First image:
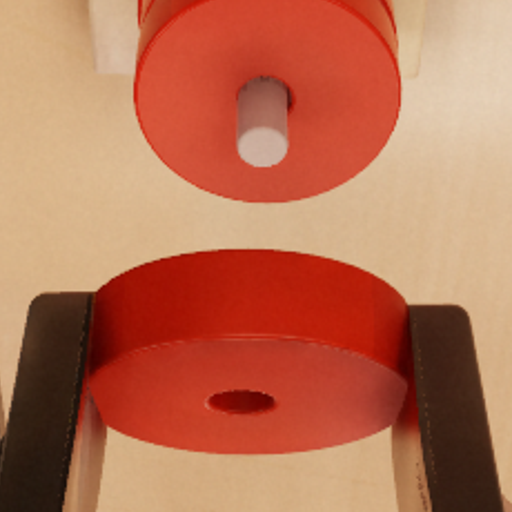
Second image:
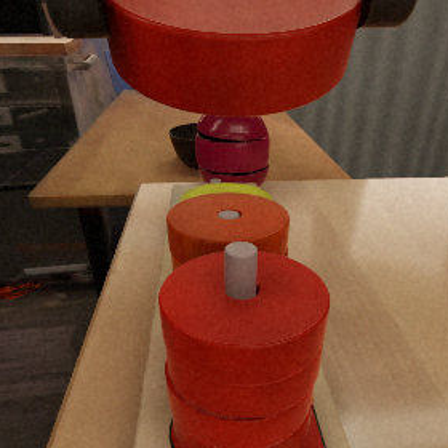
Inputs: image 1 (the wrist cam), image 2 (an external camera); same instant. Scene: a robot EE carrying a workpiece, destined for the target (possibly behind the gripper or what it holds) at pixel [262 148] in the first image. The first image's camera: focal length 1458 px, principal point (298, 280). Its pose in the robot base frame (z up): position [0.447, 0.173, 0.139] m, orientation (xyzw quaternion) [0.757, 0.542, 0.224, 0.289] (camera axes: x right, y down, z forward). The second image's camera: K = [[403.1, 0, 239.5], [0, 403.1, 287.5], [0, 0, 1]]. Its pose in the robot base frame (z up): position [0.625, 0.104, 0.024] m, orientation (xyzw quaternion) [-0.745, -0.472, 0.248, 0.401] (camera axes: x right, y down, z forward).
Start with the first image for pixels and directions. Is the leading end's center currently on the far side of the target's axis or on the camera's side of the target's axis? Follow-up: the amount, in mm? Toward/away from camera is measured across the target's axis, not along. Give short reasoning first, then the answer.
The first image: leading end at (248, 319), target at (262, 148)
The second image: leading end at (230, 51), target at (240, 247)
Let g be the gap along the axis, d the offset away from the first image's camera, and s the offset to the right in the first image
s ≈ -1.8 mm
In the first image it looks 19.4 mm out along the axis: 0.61 g + 0.79 d + 0.01 s = 19.4
In the second image it looks 31.2 mm out along the axis: 0.88 g - 0.47 d + 0.06 s = 31.2
Solving: g = 34.5 mm, d = -2.0 mm
=> 2.0 mm to the camera's side
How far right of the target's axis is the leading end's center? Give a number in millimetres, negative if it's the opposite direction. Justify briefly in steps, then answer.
Leading end at (248, 319), target at (262, 148)
Gap along the axis ≈ 34.4 mm
Pushed straight on, it lands at (248, 136)
Its miss has a component of 13.7 px left
Scale that way ≈ 7.59 px/mm
Offset = 13.7 / 7.59 = 1.8 mm
=> -1.8
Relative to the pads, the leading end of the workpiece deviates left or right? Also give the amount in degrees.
0°
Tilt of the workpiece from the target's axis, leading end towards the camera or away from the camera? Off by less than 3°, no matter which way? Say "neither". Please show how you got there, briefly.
If it were straight, the workpiece would be seen about 44° from end-on
It's seen about 66° from end-on
Its rear end leans 66 - 44 = 22° away from the camera, so its leading end points towards the camera
=> towards
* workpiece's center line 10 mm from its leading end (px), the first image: (248, 401)
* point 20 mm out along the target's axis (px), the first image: (263, 248)
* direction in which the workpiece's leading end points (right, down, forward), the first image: [-0.01, -0.90, 0.43]
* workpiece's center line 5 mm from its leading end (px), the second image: (231, 16)
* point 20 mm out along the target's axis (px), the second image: (242, 146)
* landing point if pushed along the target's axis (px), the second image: (231, 243)
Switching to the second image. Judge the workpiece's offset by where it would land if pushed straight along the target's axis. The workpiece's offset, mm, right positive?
-2.0 mm
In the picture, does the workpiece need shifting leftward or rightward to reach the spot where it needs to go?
It needs shifting rightward.
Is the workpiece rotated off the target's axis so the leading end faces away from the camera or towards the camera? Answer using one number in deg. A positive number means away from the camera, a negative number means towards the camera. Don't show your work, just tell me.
22
